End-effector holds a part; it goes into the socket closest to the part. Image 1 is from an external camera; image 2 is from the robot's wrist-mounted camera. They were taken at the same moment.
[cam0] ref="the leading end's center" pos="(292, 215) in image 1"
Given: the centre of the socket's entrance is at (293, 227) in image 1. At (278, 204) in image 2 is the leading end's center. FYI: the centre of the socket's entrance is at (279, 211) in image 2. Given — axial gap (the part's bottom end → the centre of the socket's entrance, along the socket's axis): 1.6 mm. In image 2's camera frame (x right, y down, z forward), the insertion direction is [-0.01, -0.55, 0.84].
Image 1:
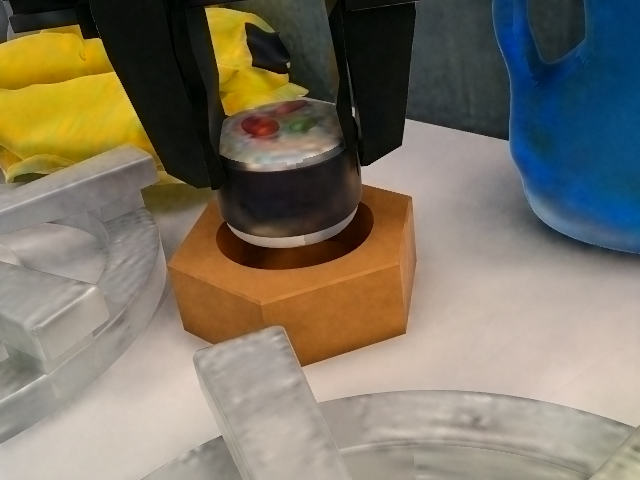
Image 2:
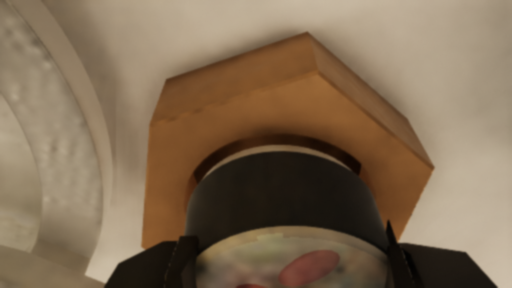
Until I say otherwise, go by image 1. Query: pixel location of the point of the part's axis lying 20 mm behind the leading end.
(279, 140)
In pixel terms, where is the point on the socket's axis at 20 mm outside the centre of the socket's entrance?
(281, 150)
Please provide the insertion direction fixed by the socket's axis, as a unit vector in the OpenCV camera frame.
[0.13, 0.86, 0.49]
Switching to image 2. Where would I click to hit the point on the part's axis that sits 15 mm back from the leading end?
(283, 268)
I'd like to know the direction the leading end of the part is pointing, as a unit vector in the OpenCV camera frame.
[-0.02, -0.60, 0.80]
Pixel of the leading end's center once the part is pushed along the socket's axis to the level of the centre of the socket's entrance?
(278, 198)
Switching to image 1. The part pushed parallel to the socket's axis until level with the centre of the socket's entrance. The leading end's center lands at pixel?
(293, 221)
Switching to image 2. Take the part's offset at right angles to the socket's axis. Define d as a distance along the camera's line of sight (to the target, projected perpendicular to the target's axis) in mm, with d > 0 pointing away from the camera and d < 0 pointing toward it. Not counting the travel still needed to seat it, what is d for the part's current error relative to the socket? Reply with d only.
-3.3
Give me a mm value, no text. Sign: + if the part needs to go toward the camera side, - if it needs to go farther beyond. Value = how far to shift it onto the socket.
-3.3
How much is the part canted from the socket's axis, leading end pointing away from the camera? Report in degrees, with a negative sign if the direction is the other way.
-4
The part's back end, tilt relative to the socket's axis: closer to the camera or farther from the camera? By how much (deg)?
farther, 4 degrees
